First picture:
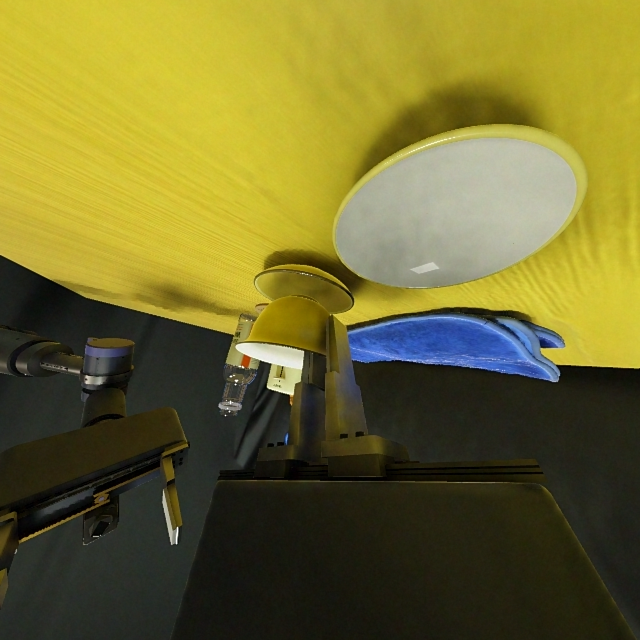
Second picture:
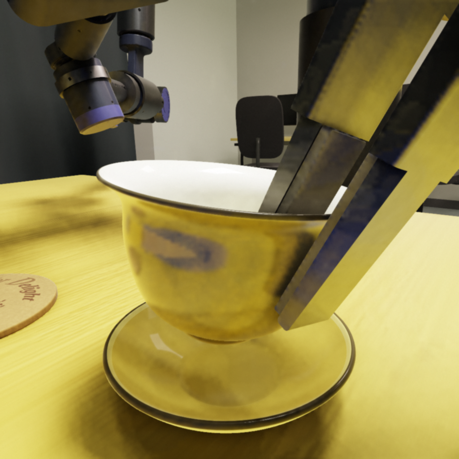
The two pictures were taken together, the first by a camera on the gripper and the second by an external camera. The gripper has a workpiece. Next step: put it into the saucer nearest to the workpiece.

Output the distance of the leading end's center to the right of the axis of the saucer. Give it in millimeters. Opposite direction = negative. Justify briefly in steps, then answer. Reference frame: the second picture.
Leading end at [218, 320], saucer at [228, 330]
Gap along the axis ≈ 4.3 mm
Pushed straight in, it lands at [219, 330]
Its miss has a component of 9.4 px to the left
Scale that way ≈ 2.53 px/mm
Offset = 9.4 / 2.53 = 3.7 mm
Answer: -3.7
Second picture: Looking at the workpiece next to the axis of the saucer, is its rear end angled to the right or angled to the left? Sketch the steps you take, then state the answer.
Leading end at [218, 320]
50 mm back along its center line: [233, 195]
If it were straight, that would be at [214, 194]
The difference has a component of 18.3 px to the right
At about 2.82 px/mm, that's 18.3 / 2.82 = 6.5 mm
Its rear end leans asin(6.5 / 50) = 7° that way, so its leading end points to the left
Answer: right
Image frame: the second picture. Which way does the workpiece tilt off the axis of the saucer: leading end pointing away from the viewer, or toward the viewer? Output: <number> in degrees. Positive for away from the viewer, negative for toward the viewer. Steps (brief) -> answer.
Leading end at [218, 320]
50 mm back along its center line: [233, 195]
If it were straight, that would be at [214, 194]
The difference has a component of 0.5 px toward the viewer
At about 0.5 px/mm, that's 0.5 / 0.5 = 1.0 mm
Its rear end leans asin(1.0 / 50) = 1° that way, so its leading end points away from the viewer
Answer: 1
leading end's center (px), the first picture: [303, 303]
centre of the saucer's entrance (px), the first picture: [304, 297]
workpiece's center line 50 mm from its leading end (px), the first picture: [291, 353]
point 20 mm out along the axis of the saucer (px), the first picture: [299, 317]
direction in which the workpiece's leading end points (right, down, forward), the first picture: [0.17, -0.91, 0.39]
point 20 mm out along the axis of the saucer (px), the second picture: [227, 283]
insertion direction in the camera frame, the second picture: [0.02, 0.96, 0.27]
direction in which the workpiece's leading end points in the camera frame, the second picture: [-0.11, 0.95, 0.28]
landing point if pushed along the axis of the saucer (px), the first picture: [304, 299]
